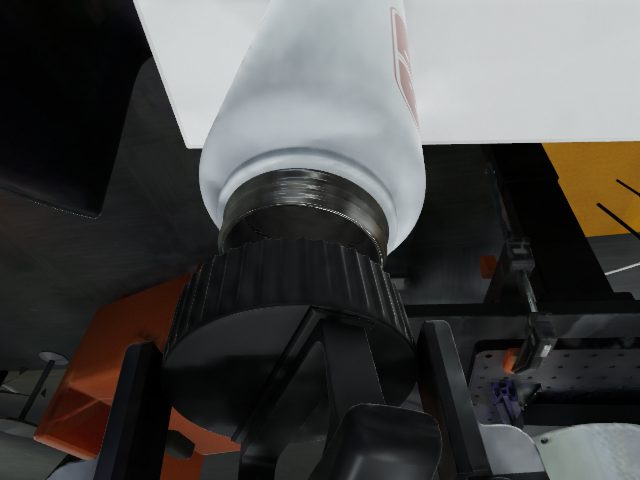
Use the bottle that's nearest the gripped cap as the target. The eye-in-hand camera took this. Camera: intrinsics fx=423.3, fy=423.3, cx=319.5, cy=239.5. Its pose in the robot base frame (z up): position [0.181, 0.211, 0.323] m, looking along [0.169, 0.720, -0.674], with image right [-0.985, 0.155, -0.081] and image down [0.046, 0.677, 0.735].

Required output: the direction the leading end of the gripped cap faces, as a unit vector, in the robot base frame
[0.16, 0.09, -0.98]
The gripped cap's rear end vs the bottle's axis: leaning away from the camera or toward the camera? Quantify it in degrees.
Toward, 7.8°
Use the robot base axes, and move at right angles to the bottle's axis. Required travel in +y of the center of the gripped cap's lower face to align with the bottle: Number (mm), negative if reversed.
1
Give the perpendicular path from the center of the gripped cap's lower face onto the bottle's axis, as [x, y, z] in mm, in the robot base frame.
[-0.4, 0.7, 0.0]
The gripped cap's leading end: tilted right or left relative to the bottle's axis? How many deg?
Left, 7.3°
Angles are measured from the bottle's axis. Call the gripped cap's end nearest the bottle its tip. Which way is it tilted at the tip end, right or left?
left
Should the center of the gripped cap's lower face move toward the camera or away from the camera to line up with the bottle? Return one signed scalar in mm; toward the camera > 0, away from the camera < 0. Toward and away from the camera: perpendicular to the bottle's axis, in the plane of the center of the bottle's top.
-1
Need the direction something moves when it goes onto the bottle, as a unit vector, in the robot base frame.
[0.00, 0.00, -1.00]
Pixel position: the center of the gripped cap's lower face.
(291, 319)
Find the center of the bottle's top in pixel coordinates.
(301, 263)
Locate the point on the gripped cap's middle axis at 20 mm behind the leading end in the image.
(292, 377)
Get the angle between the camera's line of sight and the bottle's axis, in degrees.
51.2°
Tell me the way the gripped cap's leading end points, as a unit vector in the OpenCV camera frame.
[-0.06, -0.65, 0.76]
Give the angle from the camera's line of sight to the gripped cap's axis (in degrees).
51.2°
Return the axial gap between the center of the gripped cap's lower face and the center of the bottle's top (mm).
23 mm
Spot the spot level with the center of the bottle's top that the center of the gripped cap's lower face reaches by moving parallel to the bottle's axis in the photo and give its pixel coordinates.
(299, 262)
